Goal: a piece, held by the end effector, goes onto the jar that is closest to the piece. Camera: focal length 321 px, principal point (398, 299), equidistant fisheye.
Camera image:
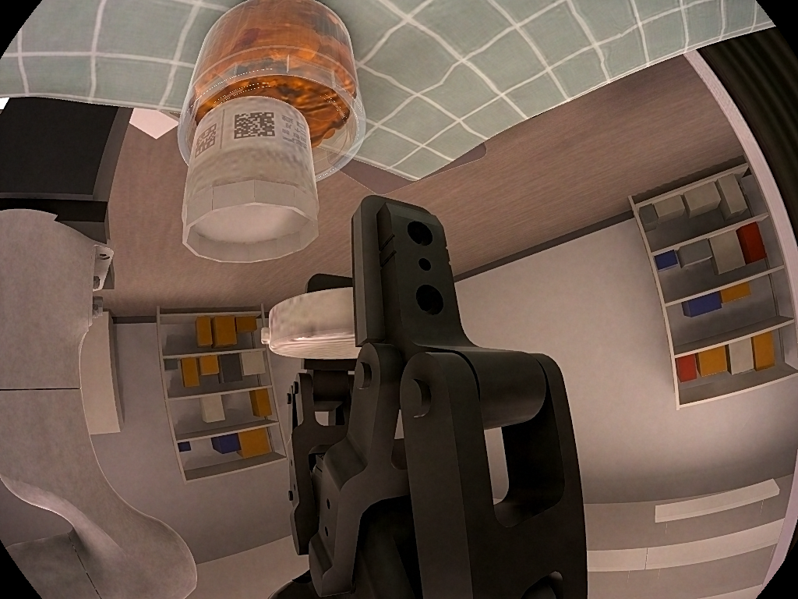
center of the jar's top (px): (251, 238)
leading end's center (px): (357, 314)
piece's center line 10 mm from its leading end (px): (359, 346)
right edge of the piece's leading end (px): (438, 312)
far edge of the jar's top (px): (261, 261)
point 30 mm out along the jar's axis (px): (258, 325)
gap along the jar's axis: 31.8 mm
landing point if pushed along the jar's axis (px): (342, 222)
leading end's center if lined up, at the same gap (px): (258, 330)
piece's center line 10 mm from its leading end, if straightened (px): (362, 346)
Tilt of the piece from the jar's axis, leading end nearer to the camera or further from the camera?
further
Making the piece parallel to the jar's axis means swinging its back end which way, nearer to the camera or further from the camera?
further
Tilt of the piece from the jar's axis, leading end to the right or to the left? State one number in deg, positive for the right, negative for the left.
7
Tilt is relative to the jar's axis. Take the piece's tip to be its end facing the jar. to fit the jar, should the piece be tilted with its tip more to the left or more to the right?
left
